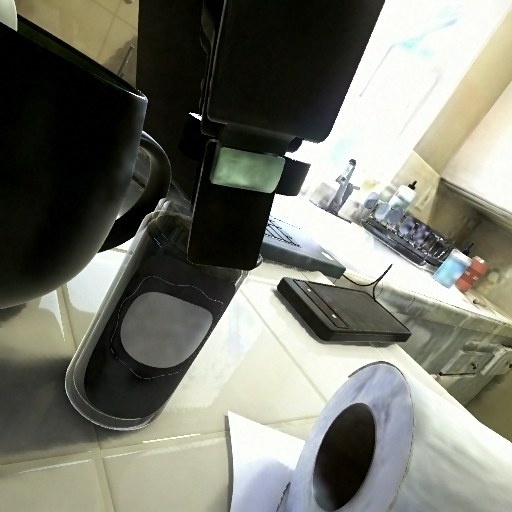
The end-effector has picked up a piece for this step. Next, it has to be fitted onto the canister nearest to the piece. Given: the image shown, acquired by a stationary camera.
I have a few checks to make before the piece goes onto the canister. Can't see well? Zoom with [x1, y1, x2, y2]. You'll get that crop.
[50, 20, 330, 300]
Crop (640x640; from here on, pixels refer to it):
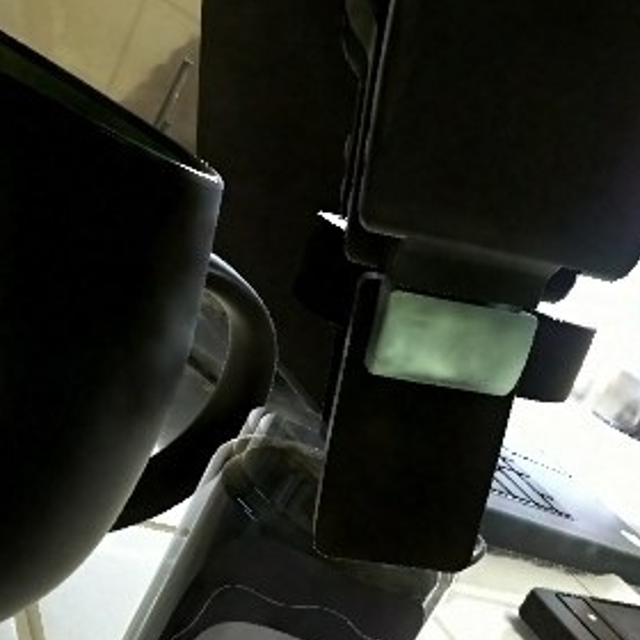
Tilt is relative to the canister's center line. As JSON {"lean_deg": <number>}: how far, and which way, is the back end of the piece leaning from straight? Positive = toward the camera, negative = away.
{"lean_deg": 2}
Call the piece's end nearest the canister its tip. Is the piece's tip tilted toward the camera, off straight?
No.
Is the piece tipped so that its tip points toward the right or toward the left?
Its tip points toward the right.
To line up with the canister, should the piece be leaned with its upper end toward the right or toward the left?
Its upper end should be leaned toward the right.
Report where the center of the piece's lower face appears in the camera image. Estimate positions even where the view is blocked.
(433, 343)
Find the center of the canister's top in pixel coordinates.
(347, 500)
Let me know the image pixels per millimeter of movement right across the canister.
6.2
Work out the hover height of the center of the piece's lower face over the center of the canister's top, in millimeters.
28.4
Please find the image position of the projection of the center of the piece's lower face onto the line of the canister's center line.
(435, 346)
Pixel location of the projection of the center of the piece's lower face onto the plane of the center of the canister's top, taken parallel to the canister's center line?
(347, 495)
